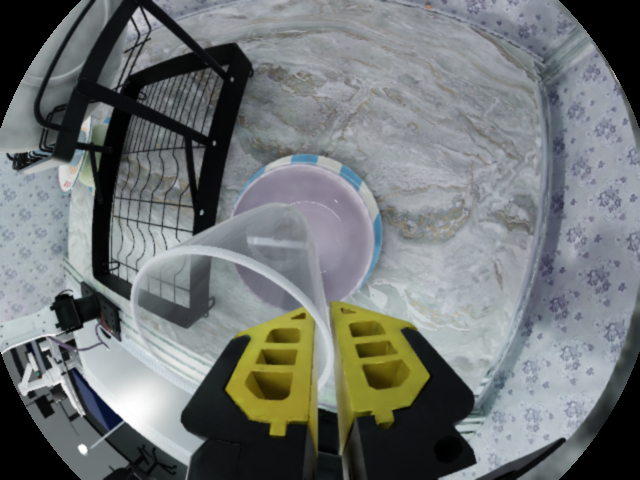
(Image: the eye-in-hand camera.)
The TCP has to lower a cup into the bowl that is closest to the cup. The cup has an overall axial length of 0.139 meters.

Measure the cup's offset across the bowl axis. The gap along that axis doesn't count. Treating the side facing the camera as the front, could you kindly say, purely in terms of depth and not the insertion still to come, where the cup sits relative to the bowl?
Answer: Behind it
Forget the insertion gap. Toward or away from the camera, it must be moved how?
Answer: Toward the camera
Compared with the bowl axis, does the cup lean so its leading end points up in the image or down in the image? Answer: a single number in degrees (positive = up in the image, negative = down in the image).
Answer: 16.7
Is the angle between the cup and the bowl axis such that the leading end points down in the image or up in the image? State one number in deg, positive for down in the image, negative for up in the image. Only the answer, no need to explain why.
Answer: -16.7
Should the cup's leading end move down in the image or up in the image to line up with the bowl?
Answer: down
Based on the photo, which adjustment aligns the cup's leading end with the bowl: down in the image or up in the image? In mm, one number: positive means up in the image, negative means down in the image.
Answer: -7.9
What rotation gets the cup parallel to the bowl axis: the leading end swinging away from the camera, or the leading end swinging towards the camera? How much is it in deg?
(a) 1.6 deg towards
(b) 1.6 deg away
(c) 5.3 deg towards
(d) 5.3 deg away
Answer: c
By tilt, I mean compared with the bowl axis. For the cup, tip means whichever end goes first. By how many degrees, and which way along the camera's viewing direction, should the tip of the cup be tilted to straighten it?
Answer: 5.3° toward the camera
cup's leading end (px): [278, 235]
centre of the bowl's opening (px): [294, 240]
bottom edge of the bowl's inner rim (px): [311, 311]
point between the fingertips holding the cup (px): [323, 310]
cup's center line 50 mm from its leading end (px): [266, 258]
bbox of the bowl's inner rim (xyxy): [229, 166, 371, 312]
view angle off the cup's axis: 20.9 deg
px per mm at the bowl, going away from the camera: 1.0
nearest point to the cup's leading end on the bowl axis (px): [288, 242]
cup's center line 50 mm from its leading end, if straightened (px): [254, 239]
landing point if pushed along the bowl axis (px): [285, 234]
